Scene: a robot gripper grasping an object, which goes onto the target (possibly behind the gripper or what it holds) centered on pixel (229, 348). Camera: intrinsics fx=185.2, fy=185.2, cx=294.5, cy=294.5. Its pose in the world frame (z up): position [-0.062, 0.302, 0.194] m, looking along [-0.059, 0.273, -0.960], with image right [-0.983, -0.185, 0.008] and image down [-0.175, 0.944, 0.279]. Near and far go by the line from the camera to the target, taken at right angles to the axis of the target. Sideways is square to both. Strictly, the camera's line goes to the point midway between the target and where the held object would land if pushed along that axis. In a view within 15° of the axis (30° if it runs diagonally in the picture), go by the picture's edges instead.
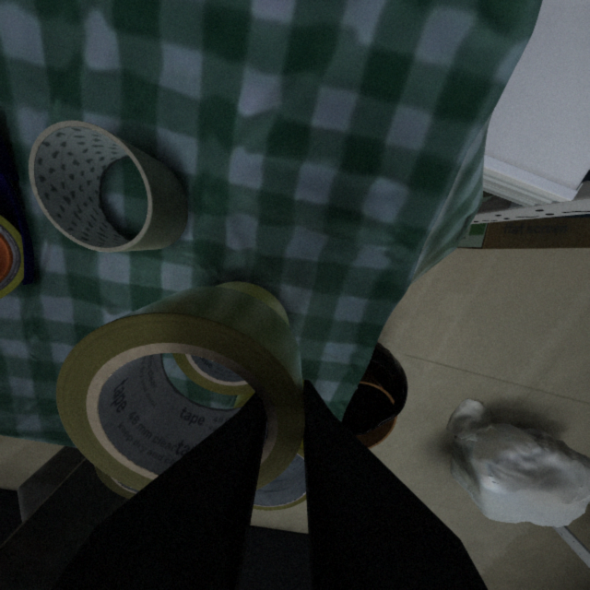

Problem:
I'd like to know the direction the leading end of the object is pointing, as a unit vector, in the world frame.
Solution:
[0.01, 0.00, -1.00]
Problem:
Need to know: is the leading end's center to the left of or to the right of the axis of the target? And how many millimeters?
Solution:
0.2 mm right
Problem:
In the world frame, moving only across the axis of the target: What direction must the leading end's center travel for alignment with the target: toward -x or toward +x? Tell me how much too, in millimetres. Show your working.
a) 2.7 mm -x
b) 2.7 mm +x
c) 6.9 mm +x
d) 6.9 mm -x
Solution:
Move to the right ≈ -0.2 mm, along [-0.93, 0.36, 0.00]
Move further from the camera ≈ 18.7 mm, along [0.36, 0.93, 0.00]
x: -0.2 × -0.93 + 18.7 × 0.36 = 6.9 mm
=> c
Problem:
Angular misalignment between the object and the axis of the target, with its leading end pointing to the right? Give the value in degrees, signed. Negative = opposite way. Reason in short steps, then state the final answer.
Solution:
Leading end at (220, 364)
30 mm back along its center line: (199, 400)
If it were straight, that would be at (198, 400)
The difference has a component of 0.3 px to the right
At about 1.94 px/mm, that's 0.3 / 1.94 = 0.2 mm
Its back end leans asin(0.2 / 30) = 0° that way
=> 0
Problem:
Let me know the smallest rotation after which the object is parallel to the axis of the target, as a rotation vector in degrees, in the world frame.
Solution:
[0, 0, 0]
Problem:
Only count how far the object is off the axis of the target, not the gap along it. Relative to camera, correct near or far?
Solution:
Far
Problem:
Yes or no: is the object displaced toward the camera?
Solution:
Yes
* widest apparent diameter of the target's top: 121 px
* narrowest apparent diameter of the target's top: 102 px
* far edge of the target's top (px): (205, 389)
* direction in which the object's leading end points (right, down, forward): [-0.01, -0.28, 0.96]
